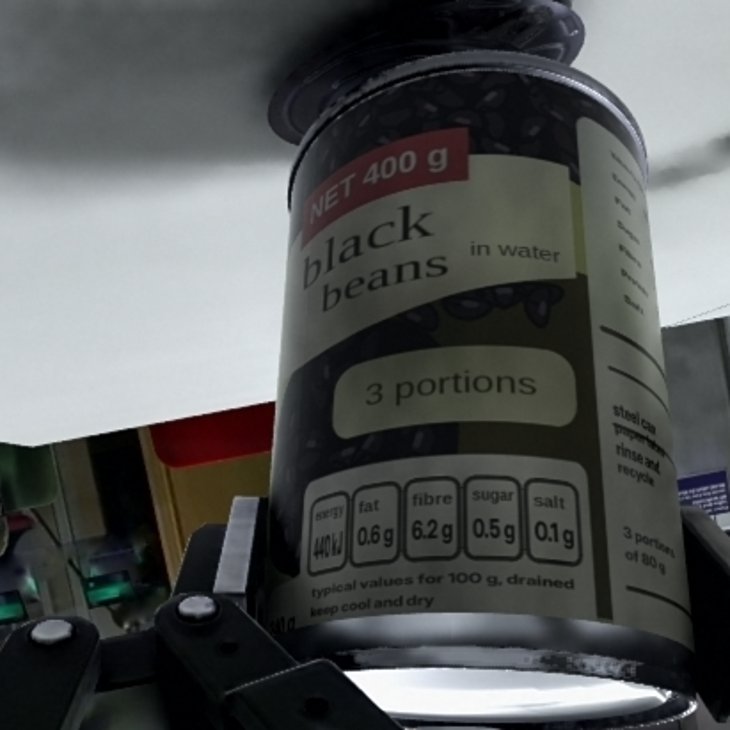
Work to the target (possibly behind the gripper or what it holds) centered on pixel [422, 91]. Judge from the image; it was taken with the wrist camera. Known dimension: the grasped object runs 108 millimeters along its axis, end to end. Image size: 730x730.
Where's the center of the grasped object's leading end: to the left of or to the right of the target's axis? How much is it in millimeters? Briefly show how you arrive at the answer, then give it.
Leading end at (461, 198), target at (422, 91)
Gap along the axis ≈ 23.6 mm
Pushed straight on, it lands at (441, 87)
Its miss has a component of 18.9 px right
Scale that way ≈ 4.83 px/mm
Offset = 18.9 / 4.83 = 3.9 mm
Answer: 3.9 mm right

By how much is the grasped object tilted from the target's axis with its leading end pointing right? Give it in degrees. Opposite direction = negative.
8

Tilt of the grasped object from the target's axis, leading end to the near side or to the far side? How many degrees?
27° to the far side

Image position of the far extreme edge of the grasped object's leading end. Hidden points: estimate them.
(468, 299)

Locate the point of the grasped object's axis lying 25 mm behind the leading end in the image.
(462, 296)

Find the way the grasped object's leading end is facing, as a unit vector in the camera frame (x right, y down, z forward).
[0.05, -0.93, 0.35]

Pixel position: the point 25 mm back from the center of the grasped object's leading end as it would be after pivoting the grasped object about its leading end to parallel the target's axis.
(482, 313)

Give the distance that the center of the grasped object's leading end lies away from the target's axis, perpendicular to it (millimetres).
4.0
